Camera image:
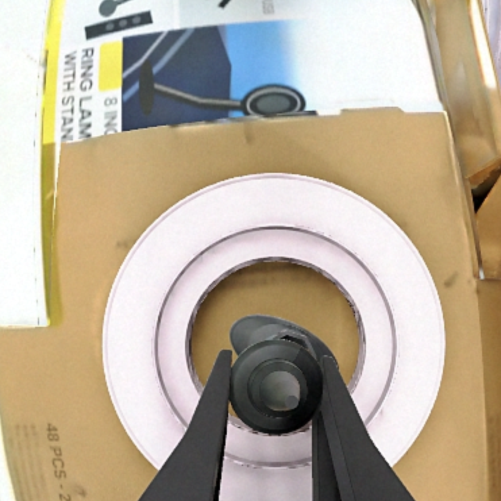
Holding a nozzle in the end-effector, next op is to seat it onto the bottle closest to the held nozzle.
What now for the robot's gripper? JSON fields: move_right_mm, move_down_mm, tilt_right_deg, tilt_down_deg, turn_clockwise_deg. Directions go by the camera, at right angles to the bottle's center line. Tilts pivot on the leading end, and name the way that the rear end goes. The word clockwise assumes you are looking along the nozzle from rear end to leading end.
{"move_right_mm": 7.5, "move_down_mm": -3.8, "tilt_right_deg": -2, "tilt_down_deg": 5, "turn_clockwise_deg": 0}
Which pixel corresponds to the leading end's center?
(272, 383)
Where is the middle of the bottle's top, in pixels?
(288, 358)
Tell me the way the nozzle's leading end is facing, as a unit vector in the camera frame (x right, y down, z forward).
[-0.08, 0.17, 0.98]
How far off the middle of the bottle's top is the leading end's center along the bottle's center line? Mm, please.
Can't tell exactly from nearly end-on: about 30 to 49 mm. A side view would help.
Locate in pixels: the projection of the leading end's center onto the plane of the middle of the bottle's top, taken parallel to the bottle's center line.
(268, 368)
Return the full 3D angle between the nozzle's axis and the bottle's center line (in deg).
5°
